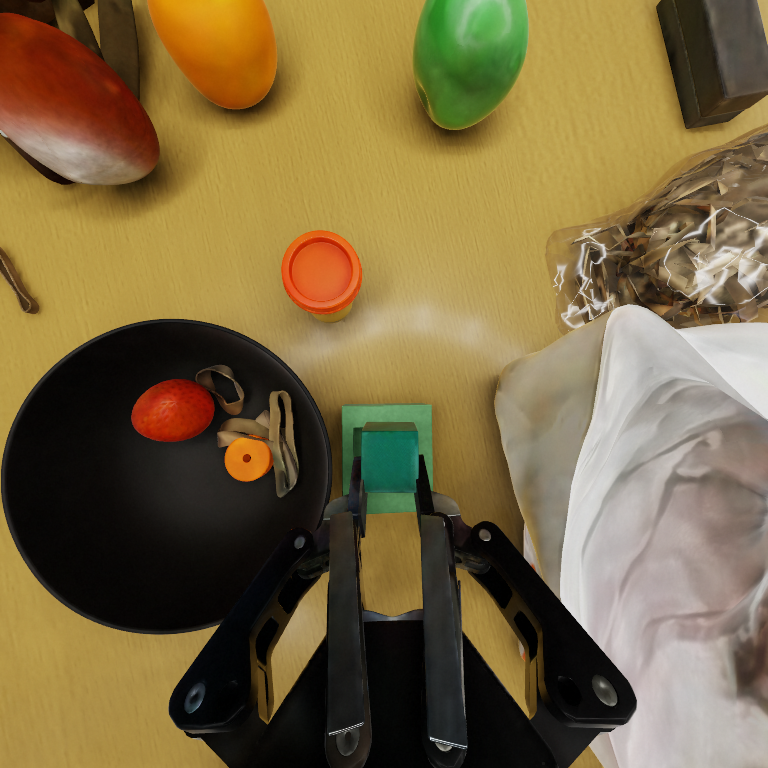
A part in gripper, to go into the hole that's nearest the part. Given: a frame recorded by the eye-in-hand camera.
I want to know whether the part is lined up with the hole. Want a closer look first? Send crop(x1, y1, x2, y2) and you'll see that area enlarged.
crop(330, 380, 460, 510)
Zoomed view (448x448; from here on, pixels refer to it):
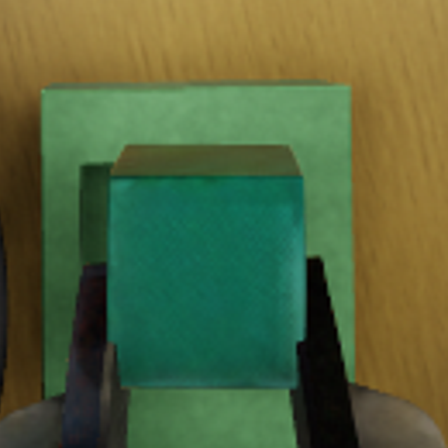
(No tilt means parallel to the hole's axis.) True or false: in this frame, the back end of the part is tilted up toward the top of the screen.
False
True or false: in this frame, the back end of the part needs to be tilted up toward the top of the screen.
True
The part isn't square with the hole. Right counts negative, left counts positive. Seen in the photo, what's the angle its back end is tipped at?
7°
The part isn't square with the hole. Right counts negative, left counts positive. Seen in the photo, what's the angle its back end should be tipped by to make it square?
-7°
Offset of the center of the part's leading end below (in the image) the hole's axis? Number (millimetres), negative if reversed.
-7.9
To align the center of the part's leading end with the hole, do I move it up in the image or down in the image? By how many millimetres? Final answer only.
Down, 7.9 mm
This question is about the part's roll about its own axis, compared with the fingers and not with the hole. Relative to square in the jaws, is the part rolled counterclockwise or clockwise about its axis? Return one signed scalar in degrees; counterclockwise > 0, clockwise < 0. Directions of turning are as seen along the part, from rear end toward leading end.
-3
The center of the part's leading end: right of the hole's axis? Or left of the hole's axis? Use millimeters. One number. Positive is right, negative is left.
7.5
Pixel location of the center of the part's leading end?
(207, 236)
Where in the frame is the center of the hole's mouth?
(159, 250)
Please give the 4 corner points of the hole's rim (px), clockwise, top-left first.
(77, 163), (238, 159), (240, 336), (78, 342)
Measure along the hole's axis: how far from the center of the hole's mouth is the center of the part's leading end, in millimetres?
Unclear when looking along the axis: probably 14 to 35 mm. A side view would help.
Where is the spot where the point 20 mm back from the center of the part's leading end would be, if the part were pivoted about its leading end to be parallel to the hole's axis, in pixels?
(220, 263)
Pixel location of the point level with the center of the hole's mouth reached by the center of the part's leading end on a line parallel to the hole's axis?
(195, 211)
